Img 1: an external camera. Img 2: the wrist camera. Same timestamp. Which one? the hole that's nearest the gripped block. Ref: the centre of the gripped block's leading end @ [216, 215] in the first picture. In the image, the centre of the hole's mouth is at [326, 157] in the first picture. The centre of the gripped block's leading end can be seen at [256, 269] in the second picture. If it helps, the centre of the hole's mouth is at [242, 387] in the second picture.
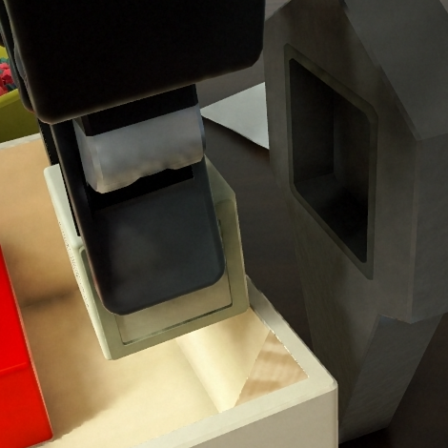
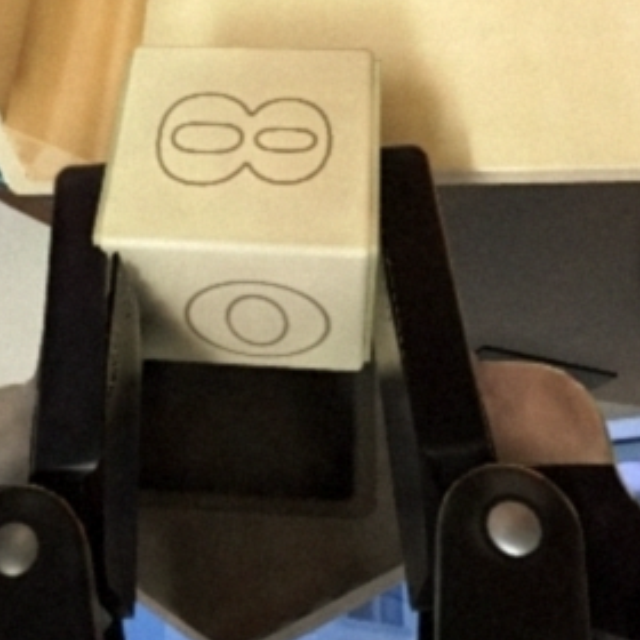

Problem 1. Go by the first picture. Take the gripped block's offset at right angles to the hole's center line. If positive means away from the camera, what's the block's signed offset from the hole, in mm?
+6.1 mm
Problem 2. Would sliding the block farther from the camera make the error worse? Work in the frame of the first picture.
Yes
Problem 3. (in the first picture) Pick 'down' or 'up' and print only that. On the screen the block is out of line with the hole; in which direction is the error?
down
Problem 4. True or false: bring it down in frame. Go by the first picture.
False
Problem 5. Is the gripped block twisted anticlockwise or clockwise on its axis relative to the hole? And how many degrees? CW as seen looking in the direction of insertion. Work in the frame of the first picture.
2° clockwise
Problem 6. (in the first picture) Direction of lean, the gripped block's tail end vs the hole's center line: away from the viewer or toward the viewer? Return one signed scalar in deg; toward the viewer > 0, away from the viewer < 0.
0
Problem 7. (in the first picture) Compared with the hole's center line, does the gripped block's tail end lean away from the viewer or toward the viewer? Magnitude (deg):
0°
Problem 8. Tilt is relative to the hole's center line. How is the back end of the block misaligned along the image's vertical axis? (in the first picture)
Tilted down
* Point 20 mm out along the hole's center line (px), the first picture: [231, 182]
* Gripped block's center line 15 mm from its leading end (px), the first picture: [145, 238]
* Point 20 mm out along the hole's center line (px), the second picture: [238, 332]
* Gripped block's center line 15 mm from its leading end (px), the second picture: [252, 209]
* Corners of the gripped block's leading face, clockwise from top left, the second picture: [156, 178], [372, 186], [371, 375], [131, 360]
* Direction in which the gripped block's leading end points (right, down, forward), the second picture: [0.11, 0.58, 0.81]
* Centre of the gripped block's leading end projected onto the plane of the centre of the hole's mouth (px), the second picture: [258, 338]
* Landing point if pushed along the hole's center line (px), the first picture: [322, 187]
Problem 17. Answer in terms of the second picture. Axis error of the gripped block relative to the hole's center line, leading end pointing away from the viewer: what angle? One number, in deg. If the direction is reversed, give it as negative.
-3
